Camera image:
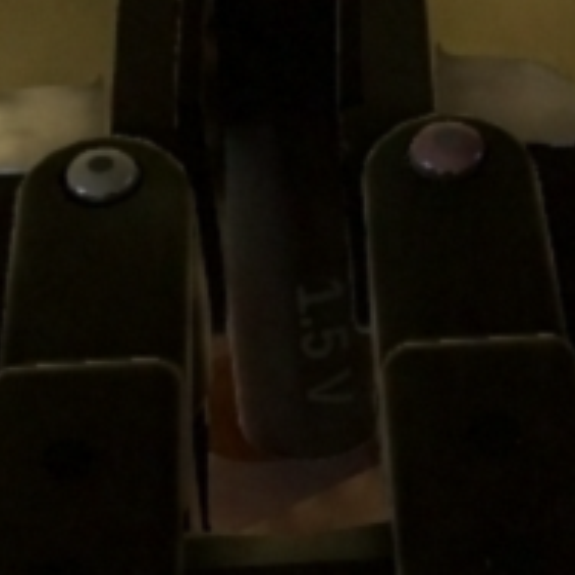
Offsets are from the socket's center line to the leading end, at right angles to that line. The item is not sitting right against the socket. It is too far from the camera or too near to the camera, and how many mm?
Too near to the camera, by 3.9 mm.
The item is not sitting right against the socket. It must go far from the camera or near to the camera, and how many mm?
Far from the camera, by 3.9 mm.
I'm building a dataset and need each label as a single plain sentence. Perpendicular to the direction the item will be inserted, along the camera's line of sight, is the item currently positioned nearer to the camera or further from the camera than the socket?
It is positioned nearer to the camera.
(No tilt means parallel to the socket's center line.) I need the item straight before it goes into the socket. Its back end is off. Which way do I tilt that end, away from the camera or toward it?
Toward the camera.
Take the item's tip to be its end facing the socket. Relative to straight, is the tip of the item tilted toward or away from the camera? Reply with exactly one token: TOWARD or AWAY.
TOWARD
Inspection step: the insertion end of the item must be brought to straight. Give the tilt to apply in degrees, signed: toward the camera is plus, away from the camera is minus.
-9°
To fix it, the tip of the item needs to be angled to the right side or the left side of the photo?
It needs to be angled to the left side.
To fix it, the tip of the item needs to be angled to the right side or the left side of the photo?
It needs to be angled to the left side.
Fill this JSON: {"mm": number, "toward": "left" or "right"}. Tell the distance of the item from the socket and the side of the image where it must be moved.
{"mm": 5.7, "toward": "left"}
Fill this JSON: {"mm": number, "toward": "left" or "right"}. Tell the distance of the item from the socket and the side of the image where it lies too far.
{"mm": 5.7, "toward": "right"}
